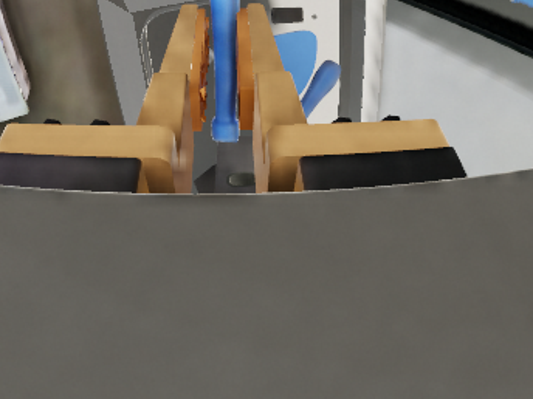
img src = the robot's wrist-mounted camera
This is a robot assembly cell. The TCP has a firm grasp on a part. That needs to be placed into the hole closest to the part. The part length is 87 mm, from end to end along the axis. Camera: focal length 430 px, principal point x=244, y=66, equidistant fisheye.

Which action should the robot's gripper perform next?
Tilt the part's back end 10° to the near side, pivoting on its leading end. Move the part 5 mm right. Then push it straight in.
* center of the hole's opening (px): x=242, y=179
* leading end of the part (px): x=225, y=141
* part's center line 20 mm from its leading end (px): x=224, y=87
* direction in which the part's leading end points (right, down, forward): [0.00, 0.88, 0.47]
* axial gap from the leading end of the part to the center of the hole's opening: 20 mm
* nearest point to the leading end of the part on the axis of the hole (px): x=241, y=140
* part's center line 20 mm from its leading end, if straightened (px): x=222, y=94
